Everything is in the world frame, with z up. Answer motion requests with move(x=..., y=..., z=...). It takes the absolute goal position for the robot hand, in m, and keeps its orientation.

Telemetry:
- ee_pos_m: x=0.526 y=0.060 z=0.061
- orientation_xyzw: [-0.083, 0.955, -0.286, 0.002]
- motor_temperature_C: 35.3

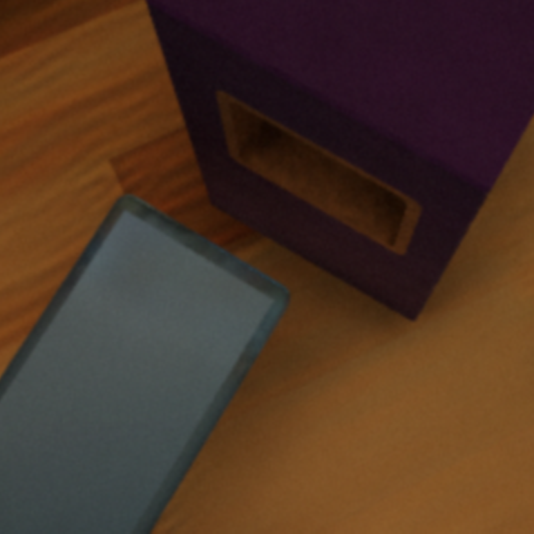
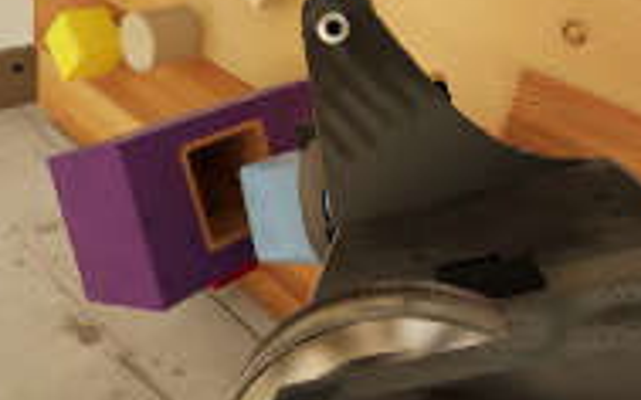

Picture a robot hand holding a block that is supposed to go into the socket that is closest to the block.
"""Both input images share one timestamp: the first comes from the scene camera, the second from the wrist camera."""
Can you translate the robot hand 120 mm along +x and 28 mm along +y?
move(x=0.646, y=0.088, z=0.061)
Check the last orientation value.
[-0.083, 0.955, -0.286, 0.002]
